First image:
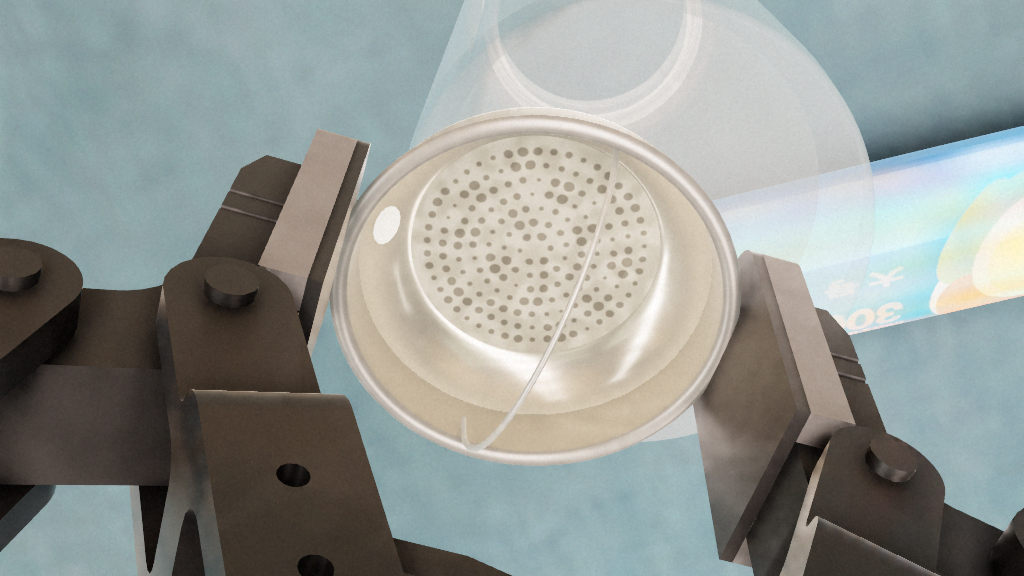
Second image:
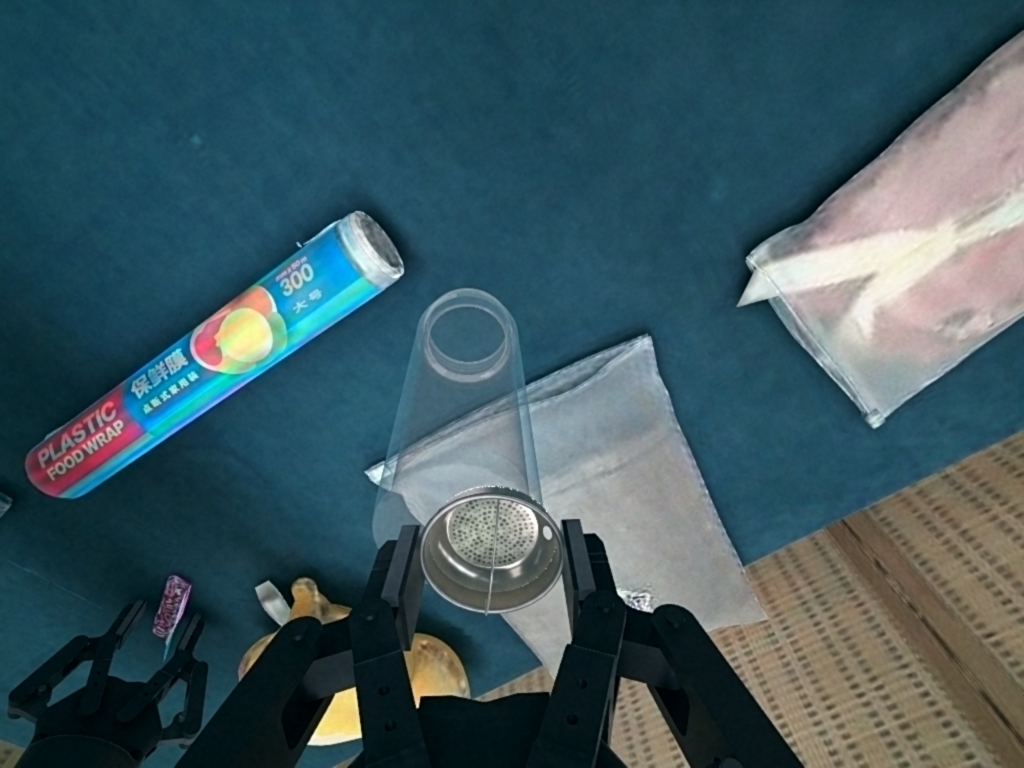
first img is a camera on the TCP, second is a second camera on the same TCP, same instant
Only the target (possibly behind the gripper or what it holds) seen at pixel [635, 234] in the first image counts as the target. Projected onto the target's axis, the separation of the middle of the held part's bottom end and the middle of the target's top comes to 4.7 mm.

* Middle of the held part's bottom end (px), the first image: (535, 248)
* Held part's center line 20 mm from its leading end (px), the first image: (533, 329)
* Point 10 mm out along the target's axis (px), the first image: (640, 259)
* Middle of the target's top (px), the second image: (459, 531)
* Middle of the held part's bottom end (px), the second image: (493, 530)
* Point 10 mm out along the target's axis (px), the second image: (458, 551)
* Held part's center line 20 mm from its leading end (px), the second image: (491, 566)
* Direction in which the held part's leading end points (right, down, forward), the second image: [0.00, -0.37, 0.93]
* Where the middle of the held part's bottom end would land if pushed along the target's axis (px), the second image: (492, 520)
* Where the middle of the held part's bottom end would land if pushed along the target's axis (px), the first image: (535, 236)
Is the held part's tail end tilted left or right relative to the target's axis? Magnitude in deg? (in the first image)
1.1° left
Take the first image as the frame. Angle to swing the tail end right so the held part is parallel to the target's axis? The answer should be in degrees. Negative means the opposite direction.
1.1
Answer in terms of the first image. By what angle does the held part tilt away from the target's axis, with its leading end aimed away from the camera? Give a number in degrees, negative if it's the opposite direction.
-9.1
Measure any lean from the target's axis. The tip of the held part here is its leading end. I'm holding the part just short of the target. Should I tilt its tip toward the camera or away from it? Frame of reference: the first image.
Away from the camera.
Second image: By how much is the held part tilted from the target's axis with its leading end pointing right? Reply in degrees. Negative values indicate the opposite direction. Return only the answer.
3.1
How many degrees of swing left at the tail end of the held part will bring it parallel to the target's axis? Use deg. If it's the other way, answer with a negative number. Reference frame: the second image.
-3.1
